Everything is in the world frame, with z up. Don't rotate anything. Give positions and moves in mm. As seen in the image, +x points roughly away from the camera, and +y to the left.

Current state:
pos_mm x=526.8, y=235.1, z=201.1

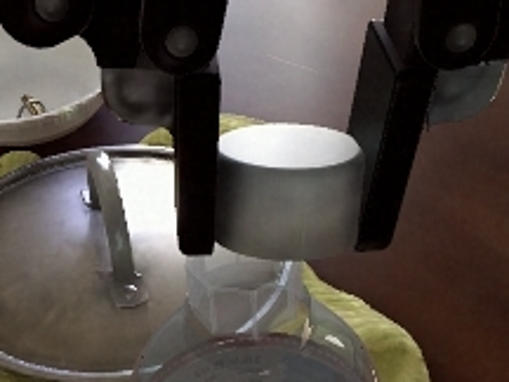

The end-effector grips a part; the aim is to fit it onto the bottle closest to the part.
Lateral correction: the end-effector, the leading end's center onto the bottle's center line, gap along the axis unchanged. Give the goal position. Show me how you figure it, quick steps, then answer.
Now at x=526.8, y=235.1, z=201.1
Move by x=2.8, y=8.2, z=0.0
x: 526.8 + 2.8 = 529.6
y: 235.1 + 8.2 = 243.3
z: 201.1 + 0.0 = 201.1
So: x=529.6, y=243.3, z=201.1
